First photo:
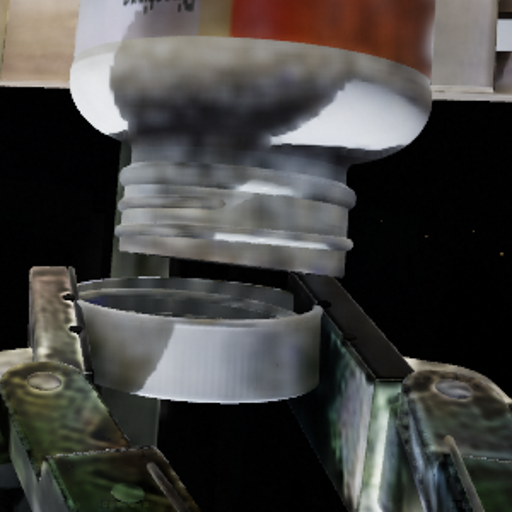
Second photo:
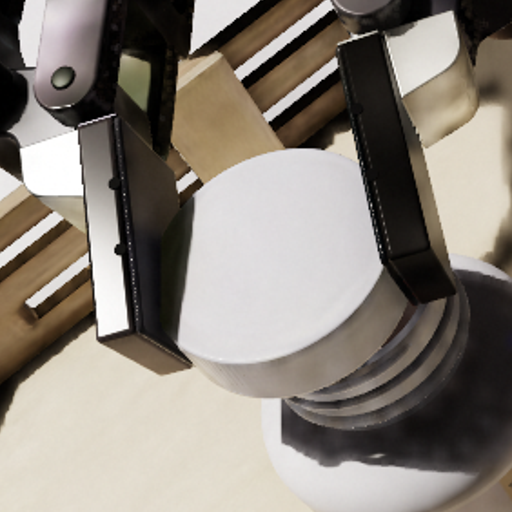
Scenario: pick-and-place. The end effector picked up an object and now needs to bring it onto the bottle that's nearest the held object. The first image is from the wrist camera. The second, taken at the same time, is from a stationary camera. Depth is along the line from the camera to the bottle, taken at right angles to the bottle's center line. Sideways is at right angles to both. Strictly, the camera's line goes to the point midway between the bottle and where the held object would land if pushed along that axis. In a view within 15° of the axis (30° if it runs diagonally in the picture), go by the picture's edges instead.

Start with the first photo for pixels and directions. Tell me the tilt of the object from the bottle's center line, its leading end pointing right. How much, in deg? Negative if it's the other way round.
-4
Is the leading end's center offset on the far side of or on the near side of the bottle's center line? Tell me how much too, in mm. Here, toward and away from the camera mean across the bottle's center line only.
0.0 mm
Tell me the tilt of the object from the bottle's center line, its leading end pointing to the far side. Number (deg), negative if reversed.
-8
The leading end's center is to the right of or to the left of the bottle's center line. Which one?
Left
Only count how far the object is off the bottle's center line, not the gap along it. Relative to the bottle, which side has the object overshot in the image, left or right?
Left
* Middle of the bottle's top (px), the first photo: (228, 264)
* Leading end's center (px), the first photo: (189, 296)
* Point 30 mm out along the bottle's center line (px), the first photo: (211, 459)
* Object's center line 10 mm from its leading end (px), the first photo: (188, 359)
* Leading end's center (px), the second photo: (294, 287)
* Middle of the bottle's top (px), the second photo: (339, 292)
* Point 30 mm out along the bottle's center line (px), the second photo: (251, 170)
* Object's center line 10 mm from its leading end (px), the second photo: (271, 253)
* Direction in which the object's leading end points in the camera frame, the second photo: [0.28, 0.54, 0.80]
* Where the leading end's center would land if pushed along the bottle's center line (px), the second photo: (310, 308)
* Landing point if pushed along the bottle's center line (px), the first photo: (193, 260)
